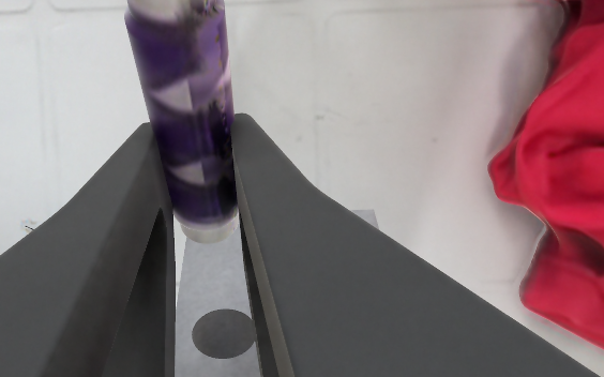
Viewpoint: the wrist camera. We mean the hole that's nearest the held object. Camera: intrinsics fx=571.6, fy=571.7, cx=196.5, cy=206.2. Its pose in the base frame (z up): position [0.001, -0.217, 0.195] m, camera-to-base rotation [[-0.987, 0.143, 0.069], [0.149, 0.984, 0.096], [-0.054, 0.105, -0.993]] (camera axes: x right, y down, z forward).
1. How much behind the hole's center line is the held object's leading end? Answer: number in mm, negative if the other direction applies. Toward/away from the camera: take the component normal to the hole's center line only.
+2.1

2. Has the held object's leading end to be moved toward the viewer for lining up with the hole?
yes

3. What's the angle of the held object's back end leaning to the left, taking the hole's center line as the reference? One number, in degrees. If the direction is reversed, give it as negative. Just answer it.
+2

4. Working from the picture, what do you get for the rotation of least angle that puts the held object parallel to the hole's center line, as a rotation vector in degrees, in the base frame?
[16, -2, -1]

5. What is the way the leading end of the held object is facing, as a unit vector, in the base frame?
[0.03, 0.70, -0.72]

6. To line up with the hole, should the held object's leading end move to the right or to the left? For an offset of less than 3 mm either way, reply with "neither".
neither

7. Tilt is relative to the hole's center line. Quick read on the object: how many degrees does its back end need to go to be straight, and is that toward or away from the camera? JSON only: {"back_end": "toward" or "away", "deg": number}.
{"back_end": "away", "deg": 16}

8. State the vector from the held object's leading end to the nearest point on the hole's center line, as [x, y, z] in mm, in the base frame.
[-0.5, 1.1, 1.8]
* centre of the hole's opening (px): (224, 332)
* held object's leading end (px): (209, 220)
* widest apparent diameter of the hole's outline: 65 px
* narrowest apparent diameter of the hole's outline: 50 px
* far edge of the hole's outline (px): (221, 309)
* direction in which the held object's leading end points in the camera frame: [0.12, 0.61, 0.78]
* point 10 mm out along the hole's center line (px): (220, 300)
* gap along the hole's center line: 29.3 mm
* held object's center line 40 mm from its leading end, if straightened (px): (185, 7)
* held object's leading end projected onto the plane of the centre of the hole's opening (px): (221, 325)
